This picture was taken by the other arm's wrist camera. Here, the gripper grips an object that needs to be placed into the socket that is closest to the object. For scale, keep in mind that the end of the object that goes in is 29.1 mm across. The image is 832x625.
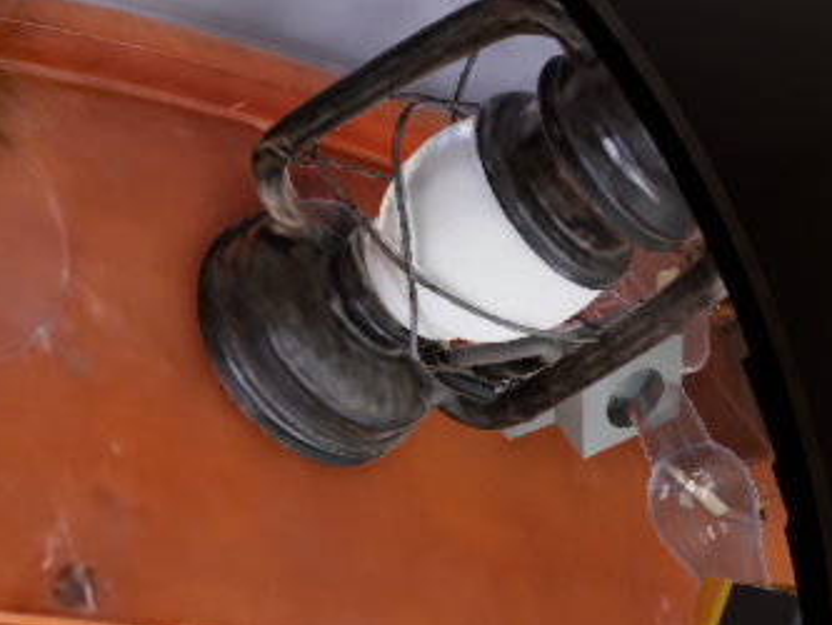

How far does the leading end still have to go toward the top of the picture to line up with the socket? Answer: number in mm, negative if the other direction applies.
-7.0

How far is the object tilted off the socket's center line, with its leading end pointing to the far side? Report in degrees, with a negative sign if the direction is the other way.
-6

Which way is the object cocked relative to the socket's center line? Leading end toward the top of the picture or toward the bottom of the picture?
up

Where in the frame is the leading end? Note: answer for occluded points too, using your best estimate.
(655, 399)

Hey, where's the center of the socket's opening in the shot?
(635, 398)

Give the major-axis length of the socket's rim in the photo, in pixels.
71 px

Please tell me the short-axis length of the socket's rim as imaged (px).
43 px

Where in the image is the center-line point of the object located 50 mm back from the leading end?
(704, 505)

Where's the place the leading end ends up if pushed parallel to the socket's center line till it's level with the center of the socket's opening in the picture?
(645, 387)
